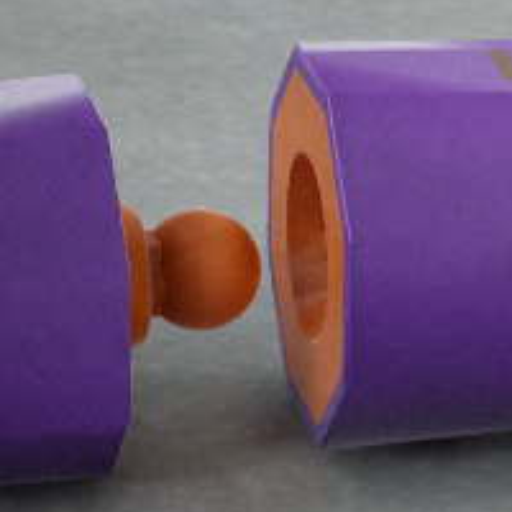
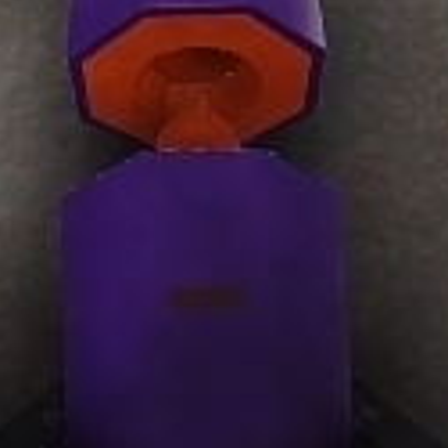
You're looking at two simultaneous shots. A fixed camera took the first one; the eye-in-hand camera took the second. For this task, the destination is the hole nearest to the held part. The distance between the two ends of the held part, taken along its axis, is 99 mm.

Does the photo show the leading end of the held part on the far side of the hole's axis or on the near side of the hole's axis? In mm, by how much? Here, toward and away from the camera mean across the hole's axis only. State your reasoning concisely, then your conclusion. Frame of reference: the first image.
The first image: leading end at [259, 265], hole at [308, 246]
The second image: leading end at [196, 118], hole at [197, 85]
Let g be the gap along the axis, d the offset away from the first image's camera, and s the offset downward in the first image
s ≈ 1.4 mm
In the first image it looks 4.4 mm out along the axis: 0.98 g + 0.2 d = 4.4
In the second image it looks -0.4 mm across the axis (right is positive): -0.94 d + 0.35 s = -0.4
Solving: g = 4.3 mm, d = 0.9 mm
Final answer: 0.9 mm to the far side
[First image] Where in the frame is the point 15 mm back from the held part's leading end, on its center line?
[94, 277]
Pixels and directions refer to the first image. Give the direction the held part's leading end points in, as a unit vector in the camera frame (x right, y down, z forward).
[0.96, -0.08, 0.28]
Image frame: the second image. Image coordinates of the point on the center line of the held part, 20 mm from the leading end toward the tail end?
[201, 254]
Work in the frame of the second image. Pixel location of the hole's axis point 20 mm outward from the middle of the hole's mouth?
[203, 216]
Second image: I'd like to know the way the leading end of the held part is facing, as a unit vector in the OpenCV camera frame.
[-0.02, -0.91, 0.41]
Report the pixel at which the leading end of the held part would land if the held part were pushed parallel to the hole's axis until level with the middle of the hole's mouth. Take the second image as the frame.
[194, 92]
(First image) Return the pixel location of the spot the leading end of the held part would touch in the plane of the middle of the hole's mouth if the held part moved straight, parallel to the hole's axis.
[307, 261]
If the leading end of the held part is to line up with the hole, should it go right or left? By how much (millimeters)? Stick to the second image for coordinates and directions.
0.4 mm right
